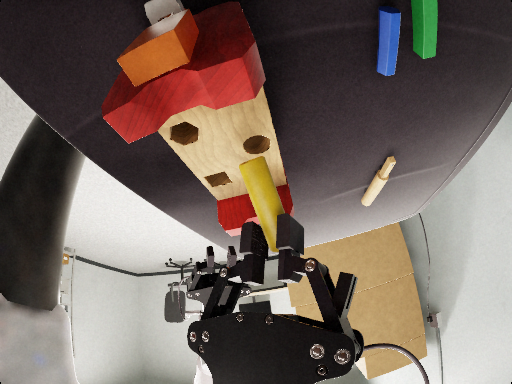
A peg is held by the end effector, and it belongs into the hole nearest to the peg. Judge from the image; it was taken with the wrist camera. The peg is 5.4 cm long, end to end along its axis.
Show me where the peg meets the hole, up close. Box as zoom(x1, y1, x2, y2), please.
zoom(160, 100, 320, 260)
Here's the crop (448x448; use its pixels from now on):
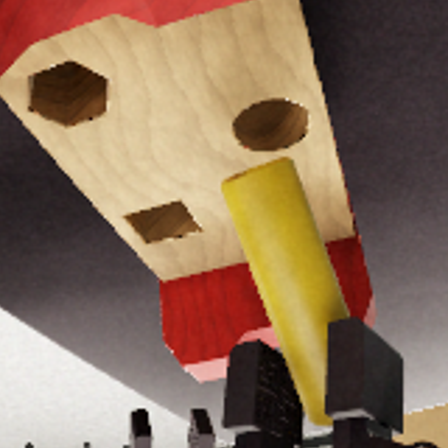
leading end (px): [254, 168]
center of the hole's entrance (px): [271, 126]
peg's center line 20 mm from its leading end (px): [289, 261]
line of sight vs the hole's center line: 49°
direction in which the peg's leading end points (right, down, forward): [-0.35, -0.93, -0.10]
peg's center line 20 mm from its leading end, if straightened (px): [268, 255]
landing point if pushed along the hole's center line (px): [248, 129]
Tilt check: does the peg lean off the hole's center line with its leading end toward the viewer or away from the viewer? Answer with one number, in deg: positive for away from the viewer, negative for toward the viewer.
-35
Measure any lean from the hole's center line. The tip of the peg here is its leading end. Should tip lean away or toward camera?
away
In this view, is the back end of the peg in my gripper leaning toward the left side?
No
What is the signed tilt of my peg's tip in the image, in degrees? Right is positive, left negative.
-11°
